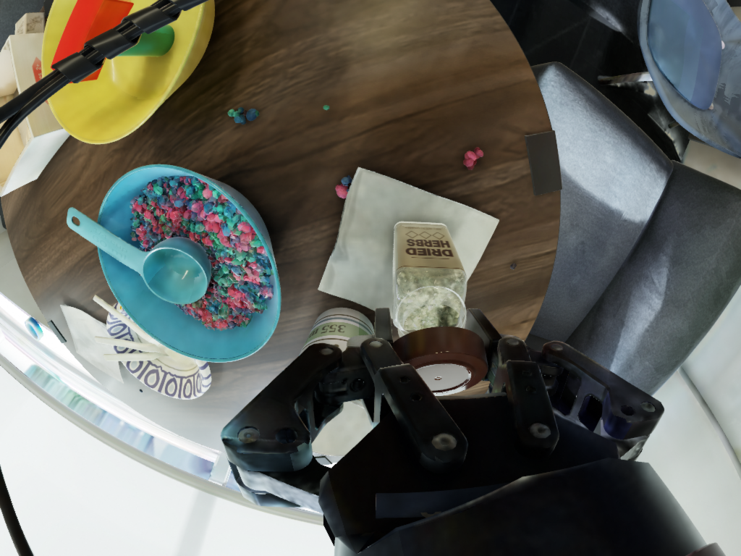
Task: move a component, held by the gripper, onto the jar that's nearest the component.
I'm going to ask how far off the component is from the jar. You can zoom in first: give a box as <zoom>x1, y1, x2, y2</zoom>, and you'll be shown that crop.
<zoom>340, 220, 550, 430</zoom>
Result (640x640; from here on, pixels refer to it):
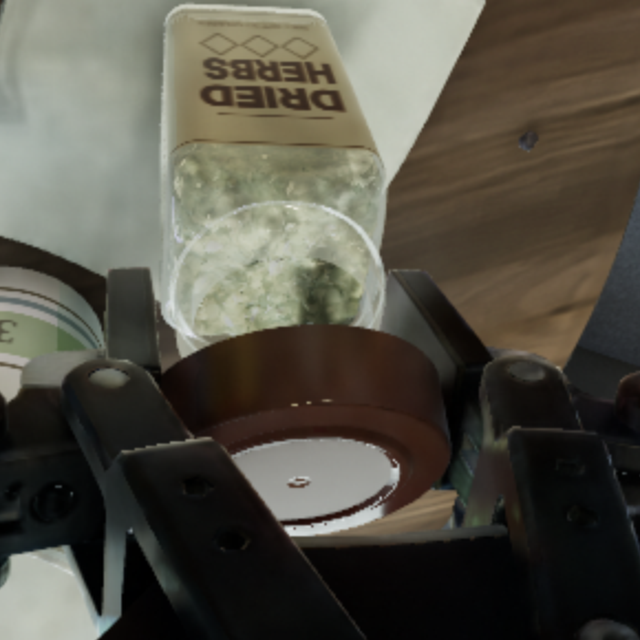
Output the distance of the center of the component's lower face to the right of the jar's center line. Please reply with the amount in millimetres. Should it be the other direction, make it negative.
0
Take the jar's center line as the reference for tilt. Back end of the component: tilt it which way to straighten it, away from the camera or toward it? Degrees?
Toward the camera, 15°
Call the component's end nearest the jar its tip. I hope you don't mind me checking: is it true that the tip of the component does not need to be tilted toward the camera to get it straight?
Yes
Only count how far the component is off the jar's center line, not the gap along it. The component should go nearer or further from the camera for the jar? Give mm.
Further, 7 mm.
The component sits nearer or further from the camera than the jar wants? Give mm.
Nearer, 7 mm.
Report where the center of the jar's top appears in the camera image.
[283, 329]
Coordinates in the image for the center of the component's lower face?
[291, 407]
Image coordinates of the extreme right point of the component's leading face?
[439, 386]
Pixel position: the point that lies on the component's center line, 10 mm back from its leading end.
[297, 467]
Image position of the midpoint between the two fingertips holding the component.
[262, 319]
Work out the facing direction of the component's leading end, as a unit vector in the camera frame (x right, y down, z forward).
[0.02, -0.72, 0.69]
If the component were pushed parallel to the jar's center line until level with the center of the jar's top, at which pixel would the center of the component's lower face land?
[276, 299]
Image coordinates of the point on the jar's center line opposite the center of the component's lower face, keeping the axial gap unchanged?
[299, 438]
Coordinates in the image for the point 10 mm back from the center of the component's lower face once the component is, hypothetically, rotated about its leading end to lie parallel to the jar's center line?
[298, 456]
